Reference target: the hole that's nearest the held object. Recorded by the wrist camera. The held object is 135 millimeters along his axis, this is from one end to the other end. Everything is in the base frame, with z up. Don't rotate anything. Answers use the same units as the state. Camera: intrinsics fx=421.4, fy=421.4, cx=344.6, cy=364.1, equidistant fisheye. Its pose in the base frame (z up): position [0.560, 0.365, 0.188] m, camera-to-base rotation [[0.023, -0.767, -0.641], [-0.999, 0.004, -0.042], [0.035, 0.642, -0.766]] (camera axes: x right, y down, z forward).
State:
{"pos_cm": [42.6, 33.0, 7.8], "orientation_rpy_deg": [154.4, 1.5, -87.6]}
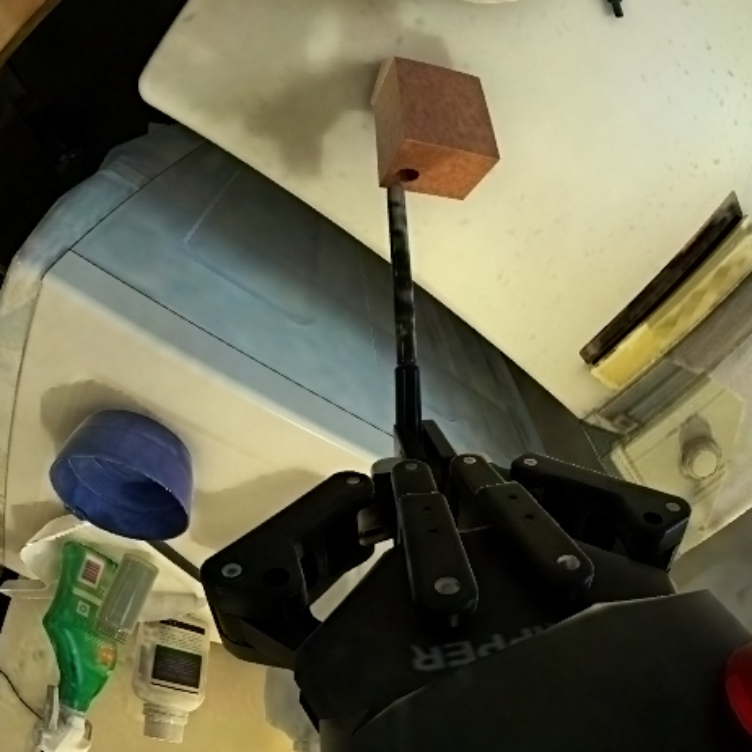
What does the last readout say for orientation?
[154.4, 1.5, -87.6]
